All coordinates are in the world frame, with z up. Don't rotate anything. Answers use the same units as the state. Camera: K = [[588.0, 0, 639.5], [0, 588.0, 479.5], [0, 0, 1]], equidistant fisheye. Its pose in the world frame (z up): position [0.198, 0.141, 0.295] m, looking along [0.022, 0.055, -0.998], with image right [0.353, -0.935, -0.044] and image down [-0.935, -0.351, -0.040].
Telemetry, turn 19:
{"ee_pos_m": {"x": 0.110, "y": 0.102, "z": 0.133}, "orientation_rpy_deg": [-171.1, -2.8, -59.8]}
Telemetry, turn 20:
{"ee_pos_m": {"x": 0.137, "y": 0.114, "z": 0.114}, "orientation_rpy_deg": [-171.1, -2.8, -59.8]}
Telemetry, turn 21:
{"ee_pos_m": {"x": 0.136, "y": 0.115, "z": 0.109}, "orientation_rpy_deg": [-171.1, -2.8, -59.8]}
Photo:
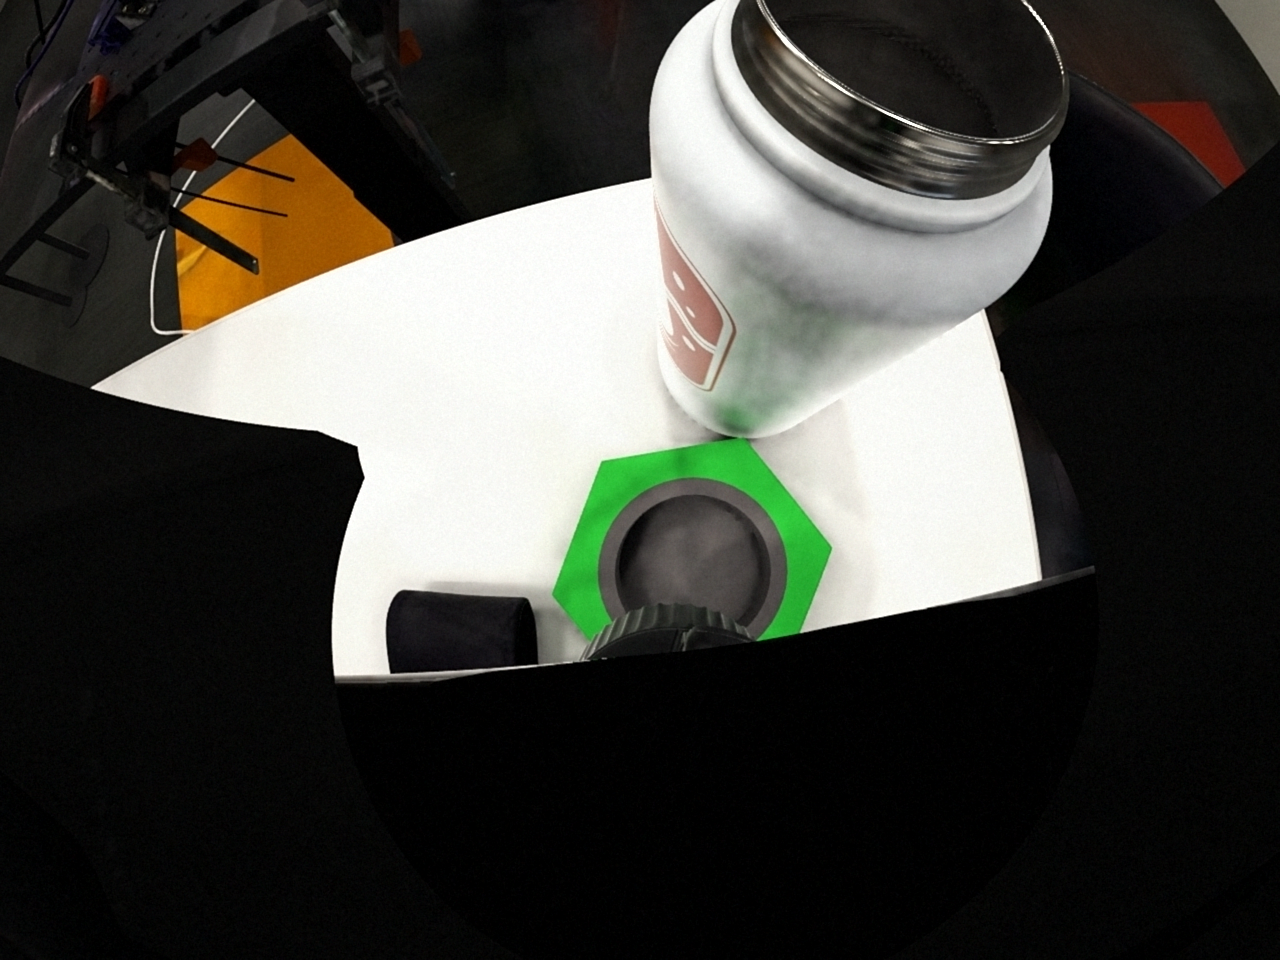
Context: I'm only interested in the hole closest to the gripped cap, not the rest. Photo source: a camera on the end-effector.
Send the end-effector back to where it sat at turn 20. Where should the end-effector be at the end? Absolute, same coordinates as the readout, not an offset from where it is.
{"x": 0.137, "y": 0.114, "z": 0.114}
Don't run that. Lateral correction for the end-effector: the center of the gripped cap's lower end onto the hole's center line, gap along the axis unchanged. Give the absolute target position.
{"x": 0.171, "y": 0.118, "z": 0.109}
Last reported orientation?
[-171.1, -2.8, -59.8]
